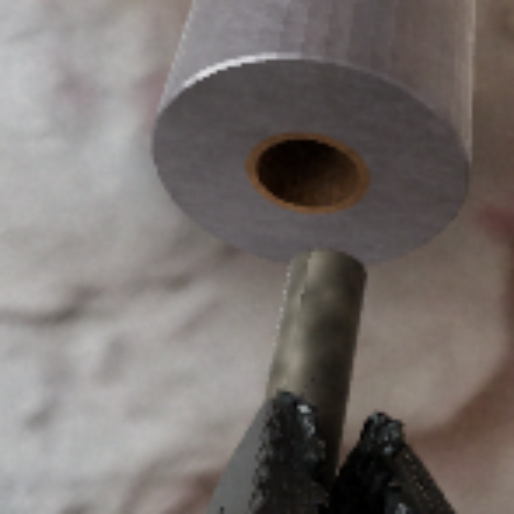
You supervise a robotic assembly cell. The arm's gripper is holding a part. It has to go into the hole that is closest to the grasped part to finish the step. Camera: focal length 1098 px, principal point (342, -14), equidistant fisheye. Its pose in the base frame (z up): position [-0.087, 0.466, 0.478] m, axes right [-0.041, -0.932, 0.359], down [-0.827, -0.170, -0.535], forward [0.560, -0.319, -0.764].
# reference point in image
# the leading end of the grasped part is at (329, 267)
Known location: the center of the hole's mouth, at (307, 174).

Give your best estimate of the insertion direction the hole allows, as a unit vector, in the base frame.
[0.95, -0.24, -0.21]

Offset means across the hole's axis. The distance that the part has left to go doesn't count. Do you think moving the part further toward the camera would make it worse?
No

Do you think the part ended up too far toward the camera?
No

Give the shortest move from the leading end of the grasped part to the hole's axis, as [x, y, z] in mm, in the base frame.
[1.5, 5.4, 0.7]

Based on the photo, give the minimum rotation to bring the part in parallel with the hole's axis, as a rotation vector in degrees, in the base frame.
[1, 4, 0]
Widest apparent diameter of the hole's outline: 105 px
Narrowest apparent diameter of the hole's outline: 67 px
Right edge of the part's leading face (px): (367, 274)
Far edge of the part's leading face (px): (325, 286)
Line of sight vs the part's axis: 58 deg
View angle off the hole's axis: 50 deg
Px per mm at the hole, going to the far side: 4.4
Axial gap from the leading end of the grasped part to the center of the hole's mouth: 14 mm
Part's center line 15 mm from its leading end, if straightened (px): (316, 357)
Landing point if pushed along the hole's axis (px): (340, 190)
